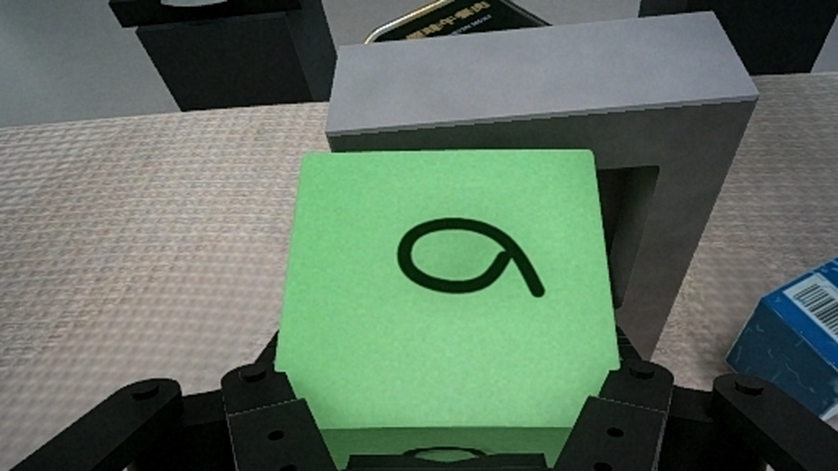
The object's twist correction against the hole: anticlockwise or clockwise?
The twist correction is anticlockwise.

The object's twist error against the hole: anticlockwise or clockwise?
The twist error is clockwise.

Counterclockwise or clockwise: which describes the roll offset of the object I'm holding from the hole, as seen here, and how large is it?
Clockwise, 5°.

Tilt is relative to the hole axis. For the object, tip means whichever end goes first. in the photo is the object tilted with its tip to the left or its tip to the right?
right

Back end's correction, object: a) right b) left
a

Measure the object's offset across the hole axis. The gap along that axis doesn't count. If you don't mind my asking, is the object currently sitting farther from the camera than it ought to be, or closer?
closer

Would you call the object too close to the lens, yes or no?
Yes

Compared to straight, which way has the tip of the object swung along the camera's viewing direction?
Toward the camera

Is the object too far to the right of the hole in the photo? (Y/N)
N

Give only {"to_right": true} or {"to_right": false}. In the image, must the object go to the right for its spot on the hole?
{"to_right": true}
